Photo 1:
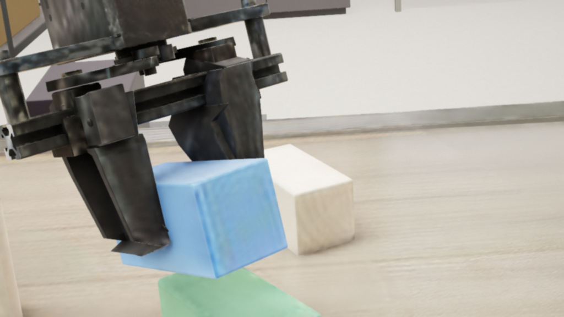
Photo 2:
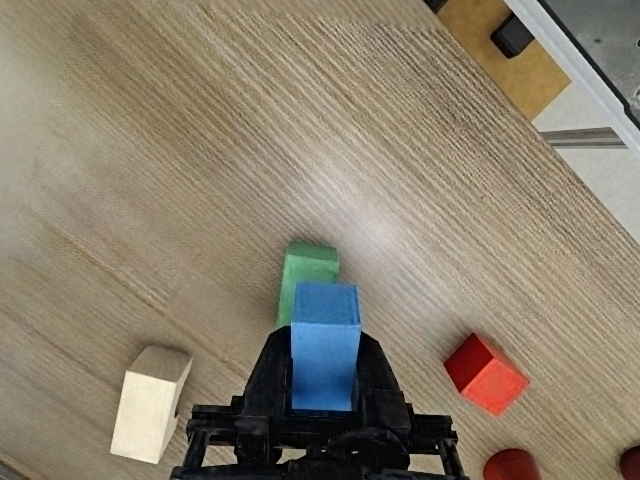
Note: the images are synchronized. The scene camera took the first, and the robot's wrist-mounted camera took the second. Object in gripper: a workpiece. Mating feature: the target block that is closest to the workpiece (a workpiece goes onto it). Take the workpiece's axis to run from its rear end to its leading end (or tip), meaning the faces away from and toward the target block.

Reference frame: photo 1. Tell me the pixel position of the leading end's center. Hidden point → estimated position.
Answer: x=201, y=256
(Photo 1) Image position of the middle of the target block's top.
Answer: x=234, y=295
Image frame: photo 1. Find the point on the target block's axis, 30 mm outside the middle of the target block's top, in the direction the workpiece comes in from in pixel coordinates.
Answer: x=227, y=212
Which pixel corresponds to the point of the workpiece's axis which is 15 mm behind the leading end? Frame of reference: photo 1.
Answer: x=189, y=212
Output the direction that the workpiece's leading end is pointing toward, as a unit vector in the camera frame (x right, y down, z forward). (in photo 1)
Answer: [0.23, 0.96, 0.15]
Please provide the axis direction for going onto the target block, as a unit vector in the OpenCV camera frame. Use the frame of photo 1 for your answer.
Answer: [0.06, 0.94, 0.34]
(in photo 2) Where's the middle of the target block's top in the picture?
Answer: x=305, y=308
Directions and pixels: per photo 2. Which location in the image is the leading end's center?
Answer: x=322, y=329
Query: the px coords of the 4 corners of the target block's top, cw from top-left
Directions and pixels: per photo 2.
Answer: x=285, y=253, x=340, y=261, x=324, y=358, x=272, y=352
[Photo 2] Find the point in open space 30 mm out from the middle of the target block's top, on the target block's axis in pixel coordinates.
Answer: x=303, y=335
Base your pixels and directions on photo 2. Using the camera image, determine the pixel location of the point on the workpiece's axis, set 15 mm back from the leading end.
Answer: x=322, y=352
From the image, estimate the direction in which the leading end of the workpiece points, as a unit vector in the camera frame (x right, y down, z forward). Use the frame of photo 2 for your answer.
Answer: [0.01, -0.48, 0.88]
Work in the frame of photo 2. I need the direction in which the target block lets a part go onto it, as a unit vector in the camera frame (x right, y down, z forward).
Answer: [0.00, -0.24, 0.97]
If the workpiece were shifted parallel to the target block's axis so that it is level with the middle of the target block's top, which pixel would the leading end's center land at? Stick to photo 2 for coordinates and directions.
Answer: x=322, y=315
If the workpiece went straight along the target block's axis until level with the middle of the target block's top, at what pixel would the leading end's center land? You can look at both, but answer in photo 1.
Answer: x=205, y=301
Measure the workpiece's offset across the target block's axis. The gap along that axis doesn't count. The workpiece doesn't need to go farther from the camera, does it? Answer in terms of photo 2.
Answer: No, it doesn't.
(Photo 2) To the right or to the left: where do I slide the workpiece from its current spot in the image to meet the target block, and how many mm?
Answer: To the left, 9.1 mm
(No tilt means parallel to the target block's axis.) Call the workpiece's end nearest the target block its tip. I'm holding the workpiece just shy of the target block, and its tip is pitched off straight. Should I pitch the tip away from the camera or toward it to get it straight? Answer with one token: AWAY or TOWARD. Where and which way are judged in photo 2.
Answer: AWAY
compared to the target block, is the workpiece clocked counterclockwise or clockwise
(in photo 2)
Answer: counterclockwise
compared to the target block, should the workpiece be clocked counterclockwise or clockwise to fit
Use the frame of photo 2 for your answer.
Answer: clockwise
